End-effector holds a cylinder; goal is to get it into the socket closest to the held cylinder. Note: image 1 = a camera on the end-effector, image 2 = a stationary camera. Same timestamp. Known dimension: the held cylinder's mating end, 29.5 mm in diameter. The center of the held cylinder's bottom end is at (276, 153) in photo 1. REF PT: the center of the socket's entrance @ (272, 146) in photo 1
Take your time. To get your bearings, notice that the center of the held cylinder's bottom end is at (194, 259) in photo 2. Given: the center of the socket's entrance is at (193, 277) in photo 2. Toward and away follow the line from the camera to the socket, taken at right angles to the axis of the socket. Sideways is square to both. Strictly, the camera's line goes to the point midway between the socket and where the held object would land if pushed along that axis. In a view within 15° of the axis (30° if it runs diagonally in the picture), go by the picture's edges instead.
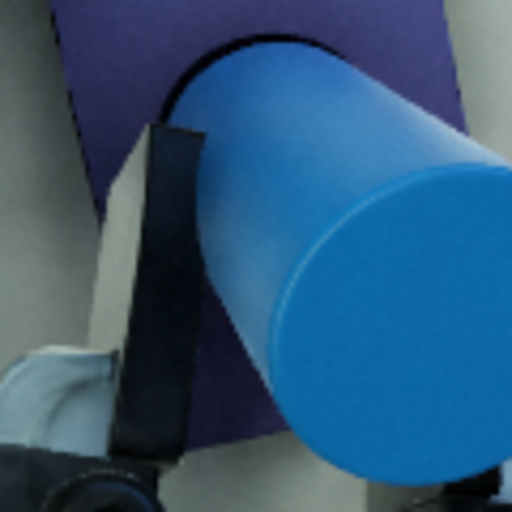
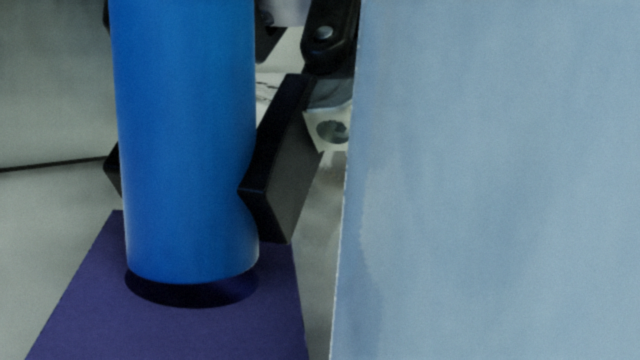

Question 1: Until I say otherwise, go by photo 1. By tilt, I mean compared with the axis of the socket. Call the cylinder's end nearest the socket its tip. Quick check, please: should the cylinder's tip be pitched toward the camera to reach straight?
No

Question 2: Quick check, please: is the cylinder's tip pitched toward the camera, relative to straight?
Yes
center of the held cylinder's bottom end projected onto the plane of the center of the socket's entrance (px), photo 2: (192, 278)
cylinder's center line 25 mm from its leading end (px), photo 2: (189, 152)
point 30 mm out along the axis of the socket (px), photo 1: (307, 216)
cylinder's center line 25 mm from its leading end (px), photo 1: (330, 213)
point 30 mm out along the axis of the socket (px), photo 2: (201, 152)
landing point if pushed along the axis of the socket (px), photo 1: (271, 144)

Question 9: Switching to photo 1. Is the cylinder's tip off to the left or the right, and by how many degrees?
The left, 5°

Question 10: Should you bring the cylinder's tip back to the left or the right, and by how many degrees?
The right, 5°
